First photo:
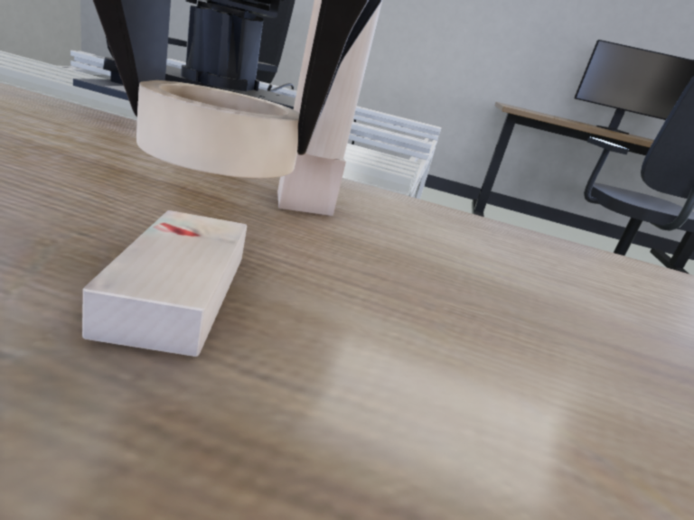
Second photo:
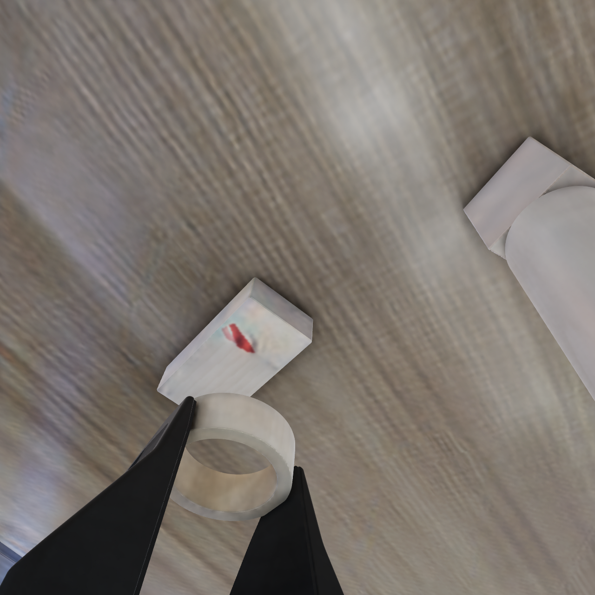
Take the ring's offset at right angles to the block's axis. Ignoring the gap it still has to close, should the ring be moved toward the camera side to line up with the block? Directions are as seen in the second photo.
Yes
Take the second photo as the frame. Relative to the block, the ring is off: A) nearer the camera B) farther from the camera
B
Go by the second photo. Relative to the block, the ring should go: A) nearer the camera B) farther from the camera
A
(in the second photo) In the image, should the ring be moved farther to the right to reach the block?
No
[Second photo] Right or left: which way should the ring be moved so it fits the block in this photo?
left
